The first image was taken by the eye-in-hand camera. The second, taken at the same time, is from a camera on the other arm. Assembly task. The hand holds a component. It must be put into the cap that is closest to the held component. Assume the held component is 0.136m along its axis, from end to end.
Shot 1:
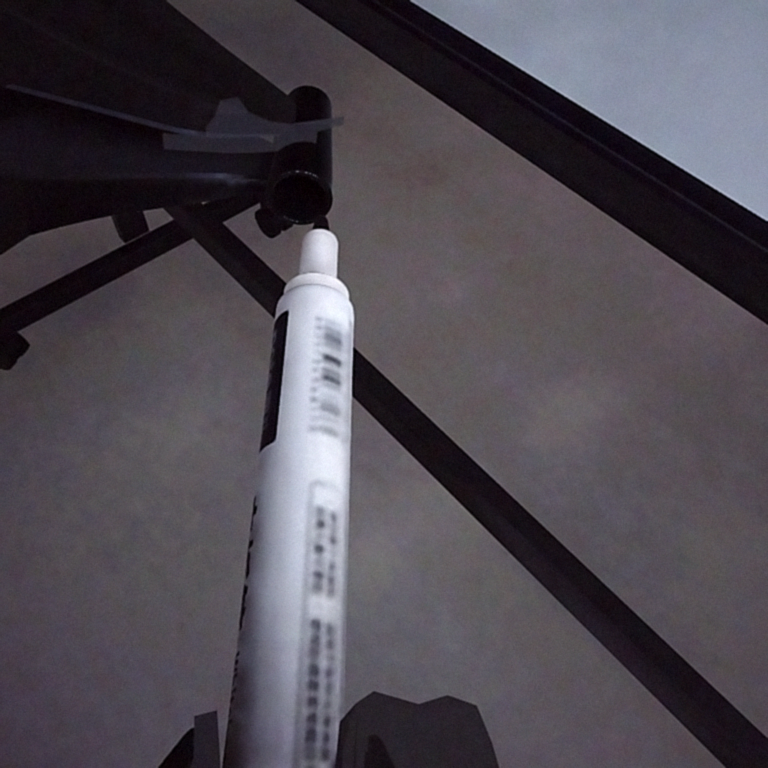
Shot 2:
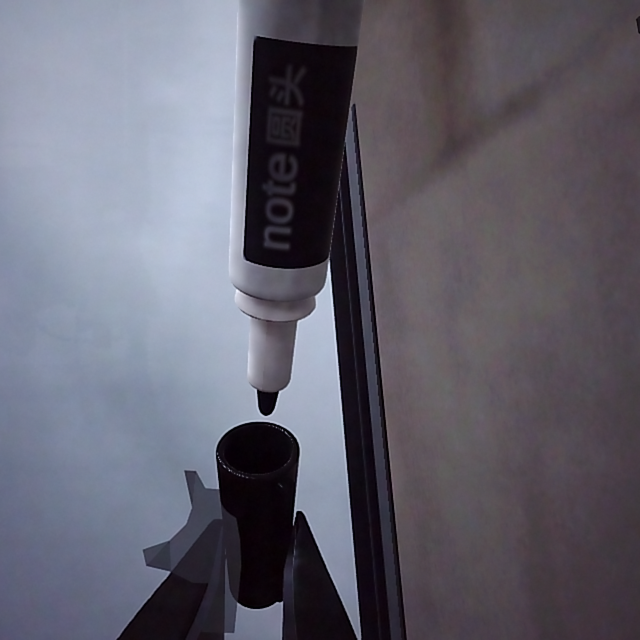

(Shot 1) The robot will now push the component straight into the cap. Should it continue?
Not yet. Swing the component's rear end 3 deg nearer to the camera, pivoting on its leading end. Shift the component 5.1 mm to the left and 1.7 mm nearer to the camera. Then push it straight in.
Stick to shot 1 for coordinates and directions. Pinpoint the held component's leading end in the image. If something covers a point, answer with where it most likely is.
x=321, y=216
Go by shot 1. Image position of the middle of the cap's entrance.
x=299, y=199
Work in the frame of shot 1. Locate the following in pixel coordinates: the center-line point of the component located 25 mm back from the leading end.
x=315, y=303
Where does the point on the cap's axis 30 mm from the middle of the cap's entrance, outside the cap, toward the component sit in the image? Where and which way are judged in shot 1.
x=289, y=297
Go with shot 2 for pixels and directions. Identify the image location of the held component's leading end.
x=265, y=414
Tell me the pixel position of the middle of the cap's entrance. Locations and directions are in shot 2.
x=258, y=447
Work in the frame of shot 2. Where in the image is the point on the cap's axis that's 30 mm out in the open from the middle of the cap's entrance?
x=259, y=292
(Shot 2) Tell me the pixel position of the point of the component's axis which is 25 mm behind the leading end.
x=276, y=288
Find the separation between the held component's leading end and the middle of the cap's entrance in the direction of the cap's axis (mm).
3.0
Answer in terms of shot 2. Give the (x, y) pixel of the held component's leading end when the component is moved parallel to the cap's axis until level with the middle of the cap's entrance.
x=265, y=427
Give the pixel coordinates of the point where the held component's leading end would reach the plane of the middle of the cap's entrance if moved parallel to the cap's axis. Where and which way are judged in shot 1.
x=322, y=207
